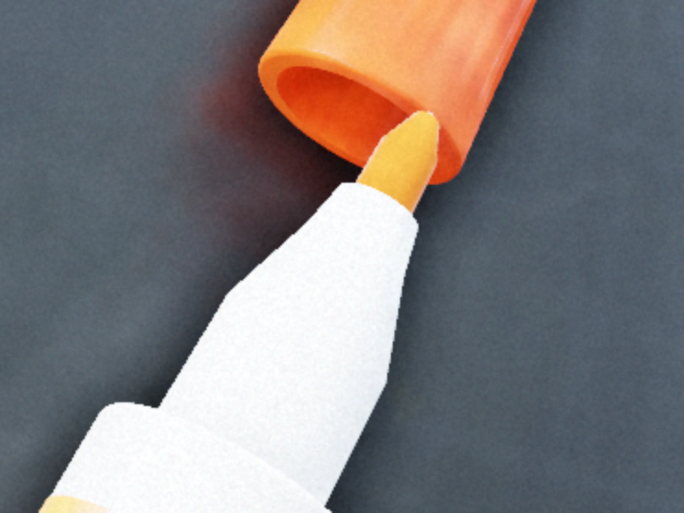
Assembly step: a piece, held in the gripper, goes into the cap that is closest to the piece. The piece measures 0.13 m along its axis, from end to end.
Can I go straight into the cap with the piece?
No. Shift the piece 3.7 mm to the left and 7.4 mm away from the viewer. Then push it straight in.

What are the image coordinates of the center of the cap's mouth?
[356, 120]

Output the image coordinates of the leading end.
[431, 112]

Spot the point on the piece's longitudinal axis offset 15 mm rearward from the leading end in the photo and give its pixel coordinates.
[313, 324]

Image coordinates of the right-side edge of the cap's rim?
[435, 165]

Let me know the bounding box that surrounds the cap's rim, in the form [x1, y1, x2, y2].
[277, 66, 437, 173]

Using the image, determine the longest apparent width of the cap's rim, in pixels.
181

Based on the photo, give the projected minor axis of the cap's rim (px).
67

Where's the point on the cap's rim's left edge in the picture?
[277, 76]

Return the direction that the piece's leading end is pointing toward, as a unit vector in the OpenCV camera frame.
[0.47, -0.76, 0.45]

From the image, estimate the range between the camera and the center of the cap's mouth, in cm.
14.2 cm

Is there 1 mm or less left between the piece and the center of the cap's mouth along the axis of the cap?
Yes

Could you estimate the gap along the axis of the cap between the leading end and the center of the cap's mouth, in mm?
0.1

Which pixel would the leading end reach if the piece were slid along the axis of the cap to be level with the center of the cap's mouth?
[432, 110]

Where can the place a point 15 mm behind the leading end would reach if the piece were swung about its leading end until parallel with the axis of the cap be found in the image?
[314, 326]

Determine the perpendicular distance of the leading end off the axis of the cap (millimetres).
8.3
